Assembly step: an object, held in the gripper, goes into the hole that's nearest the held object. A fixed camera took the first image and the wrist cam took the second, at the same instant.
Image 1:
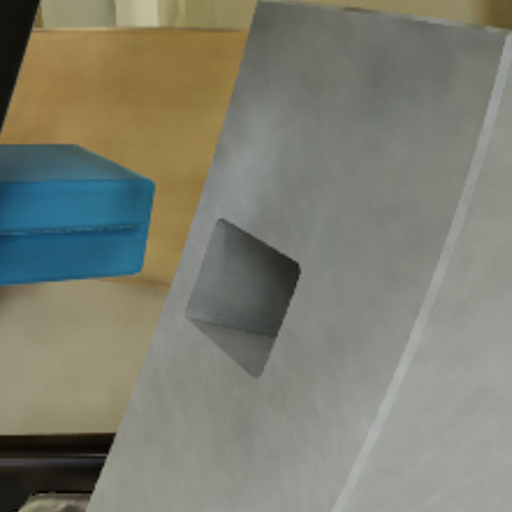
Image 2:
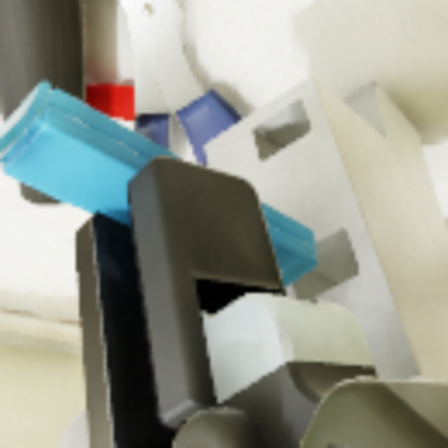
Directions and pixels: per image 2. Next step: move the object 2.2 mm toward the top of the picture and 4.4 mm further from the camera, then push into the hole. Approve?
Not yet. Tilt the object's back end 15° nearer to the camera, pivoting on its leading end. Then make that move, and push it straight in.
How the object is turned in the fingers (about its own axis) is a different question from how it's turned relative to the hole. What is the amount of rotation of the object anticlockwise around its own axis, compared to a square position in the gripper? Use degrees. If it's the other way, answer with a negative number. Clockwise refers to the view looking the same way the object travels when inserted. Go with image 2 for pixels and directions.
0
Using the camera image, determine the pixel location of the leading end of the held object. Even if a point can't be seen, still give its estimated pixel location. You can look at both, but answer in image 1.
[110, 205]
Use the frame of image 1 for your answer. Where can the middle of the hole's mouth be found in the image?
[238, 293]
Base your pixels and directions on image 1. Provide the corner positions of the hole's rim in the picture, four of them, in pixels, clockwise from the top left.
[217, 215], [303, 266], [258, 382], [183, 316]
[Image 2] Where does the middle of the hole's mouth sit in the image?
[321, 266]
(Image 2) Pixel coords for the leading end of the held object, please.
[293, 264]
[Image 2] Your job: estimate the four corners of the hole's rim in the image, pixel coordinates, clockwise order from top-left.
[285, 259], [345, 226], [361, 273], [298, 306]
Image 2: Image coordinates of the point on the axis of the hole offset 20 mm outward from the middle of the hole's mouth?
[266, 237]
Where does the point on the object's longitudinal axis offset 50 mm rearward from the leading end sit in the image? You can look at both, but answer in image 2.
[54, 145]
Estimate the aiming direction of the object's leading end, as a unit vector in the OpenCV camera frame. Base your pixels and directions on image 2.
[0.73, 0.48, 0.49]
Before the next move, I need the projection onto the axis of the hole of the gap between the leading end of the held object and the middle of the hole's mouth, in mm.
15.0 mm
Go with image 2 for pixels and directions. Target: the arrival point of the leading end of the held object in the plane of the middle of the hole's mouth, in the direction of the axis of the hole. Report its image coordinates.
[333, 284]
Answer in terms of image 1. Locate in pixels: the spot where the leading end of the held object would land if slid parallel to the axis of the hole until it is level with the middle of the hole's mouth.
[248, 241]
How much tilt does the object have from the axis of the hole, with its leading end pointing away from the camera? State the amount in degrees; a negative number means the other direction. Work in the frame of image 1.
8
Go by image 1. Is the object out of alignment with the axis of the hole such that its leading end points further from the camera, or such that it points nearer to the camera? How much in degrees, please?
further, 8°
